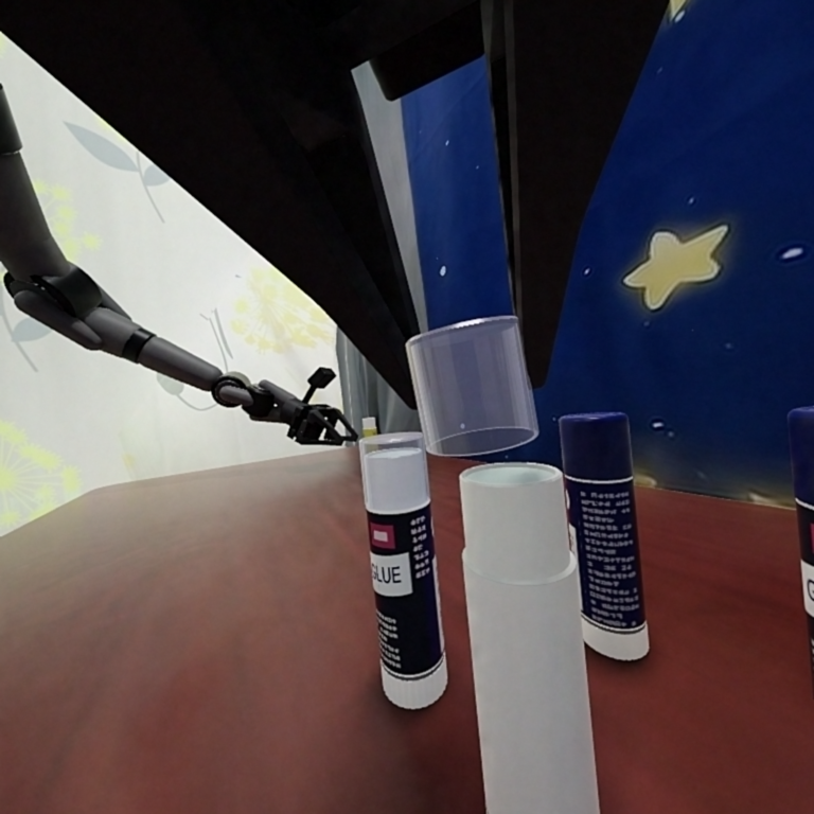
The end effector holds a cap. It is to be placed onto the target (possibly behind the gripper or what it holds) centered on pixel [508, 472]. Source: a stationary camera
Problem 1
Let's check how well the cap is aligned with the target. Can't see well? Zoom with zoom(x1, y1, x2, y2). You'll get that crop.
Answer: zoom(340, 290, 640, 590)
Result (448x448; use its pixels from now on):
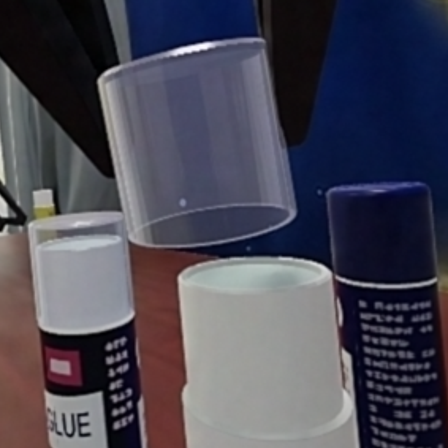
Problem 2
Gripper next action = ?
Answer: Tilt the cap's upper end 4° right and 5° away from the camera, pivoting on its lower end. Move the cap 5.6 mm right and 2.6 mm away from the camera. Then push it straight on.
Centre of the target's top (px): (251, 271)
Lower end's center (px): (208, 223)
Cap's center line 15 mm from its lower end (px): (191, 125)
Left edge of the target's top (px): (177, 274)
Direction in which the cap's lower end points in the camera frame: [0.19, 0.98, 0.08]
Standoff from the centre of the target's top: 8.2 mm
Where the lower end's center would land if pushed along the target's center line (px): (214, 276)
